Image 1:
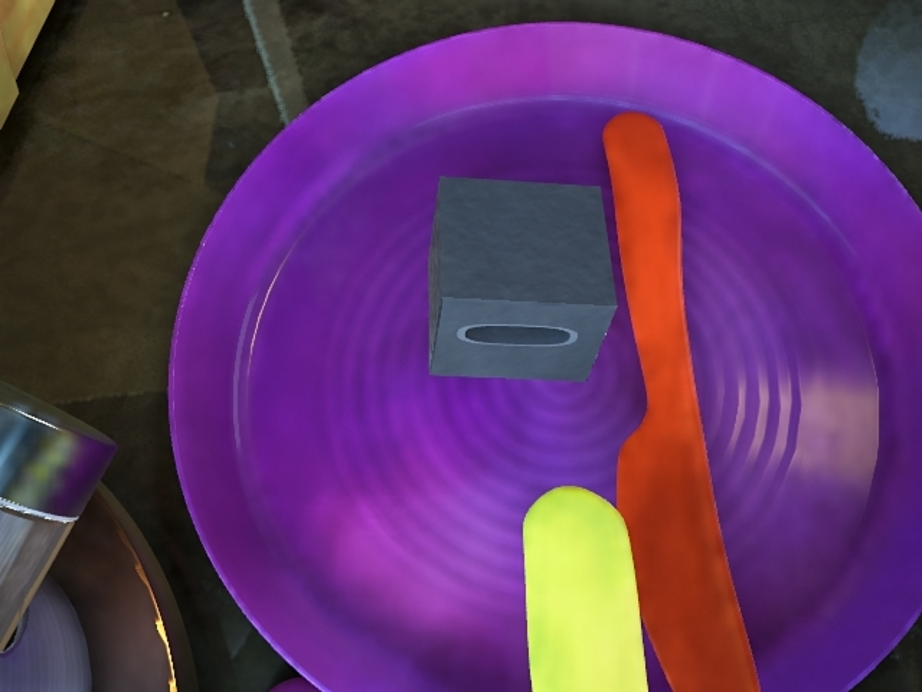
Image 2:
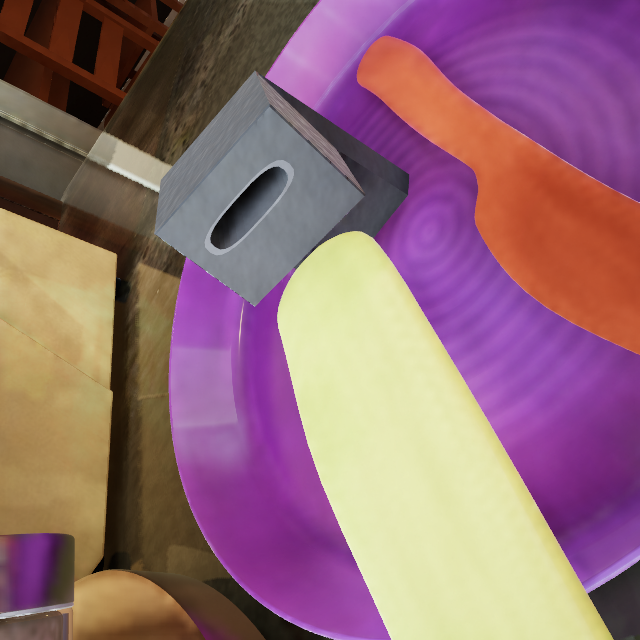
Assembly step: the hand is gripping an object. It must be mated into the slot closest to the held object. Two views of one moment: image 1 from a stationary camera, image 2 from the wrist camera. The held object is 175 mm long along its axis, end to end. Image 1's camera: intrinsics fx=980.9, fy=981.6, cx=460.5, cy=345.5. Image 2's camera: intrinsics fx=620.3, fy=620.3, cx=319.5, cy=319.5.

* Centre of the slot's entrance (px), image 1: (517, 335)
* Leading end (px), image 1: (567, 487)
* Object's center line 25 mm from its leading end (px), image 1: (585, 623)
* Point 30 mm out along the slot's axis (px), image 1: (527, 471)
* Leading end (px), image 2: (311, 261)
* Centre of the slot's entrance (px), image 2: (248, 209)
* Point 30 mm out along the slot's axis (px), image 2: (263, 281)
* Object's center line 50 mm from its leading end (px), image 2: (437, 512)
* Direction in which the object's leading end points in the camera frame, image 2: [-0.23, -0.52, 0.83]
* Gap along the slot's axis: 31.5 mm
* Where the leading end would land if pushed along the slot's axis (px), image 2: (285, 189)
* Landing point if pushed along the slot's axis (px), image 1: (554, 345)
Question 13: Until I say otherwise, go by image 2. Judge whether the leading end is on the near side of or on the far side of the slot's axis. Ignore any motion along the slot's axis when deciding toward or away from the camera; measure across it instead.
Near side
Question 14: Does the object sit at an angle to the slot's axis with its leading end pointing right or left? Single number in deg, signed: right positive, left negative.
-3
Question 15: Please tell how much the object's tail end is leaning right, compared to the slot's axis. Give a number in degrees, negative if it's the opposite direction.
3
